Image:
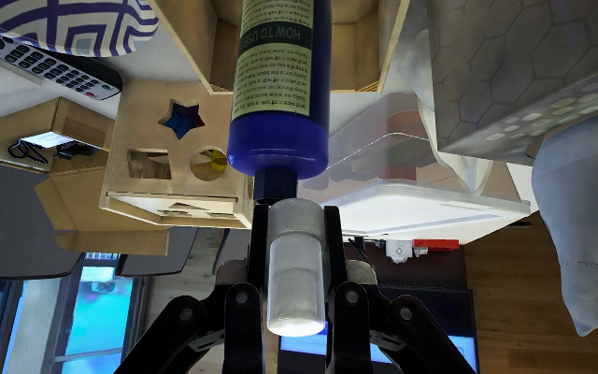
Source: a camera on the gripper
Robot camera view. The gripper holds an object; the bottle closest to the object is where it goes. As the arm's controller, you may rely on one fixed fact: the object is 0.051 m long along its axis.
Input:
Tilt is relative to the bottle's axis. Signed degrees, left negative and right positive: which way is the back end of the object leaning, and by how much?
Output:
+2°

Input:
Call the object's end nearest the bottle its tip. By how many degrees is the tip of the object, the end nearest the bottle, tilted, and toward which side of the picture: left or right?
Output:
2° to the left

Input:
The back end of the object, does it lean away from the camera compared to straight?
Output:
No

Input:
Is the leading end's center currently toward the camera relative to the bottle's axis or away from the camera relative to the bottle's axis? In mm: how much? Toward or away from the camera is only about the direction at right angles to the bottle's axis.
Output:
Hard to tell from this view: probably between 10 mm toward and 1 mm away. A closer look or another angle would help.

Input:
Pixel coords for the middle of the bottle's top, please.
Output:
[275, 202]

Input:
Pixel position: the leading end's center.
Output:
[295, 216]

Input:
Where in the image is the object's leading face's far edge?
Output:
[294, 232]

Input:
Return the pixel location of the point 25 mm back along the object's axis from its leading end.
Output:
[295, 264]

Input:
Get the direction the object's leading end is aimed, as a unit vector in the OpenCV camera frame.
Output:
[-0.01, -0.74, 0.67]

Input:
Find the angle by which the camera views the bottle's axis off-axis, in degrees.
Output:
79

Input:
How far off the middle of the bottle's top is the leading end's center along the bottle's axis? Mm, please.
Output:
7 mm

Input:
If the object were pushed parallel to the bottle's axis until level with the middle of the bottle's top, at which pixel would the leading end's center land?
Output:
[296, 202]

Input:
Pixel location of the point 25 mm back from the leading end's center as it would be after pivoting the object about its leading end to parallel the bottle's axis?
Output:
[293, 270]

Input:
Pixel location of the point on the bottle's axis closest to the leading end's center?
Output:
[274, 216]
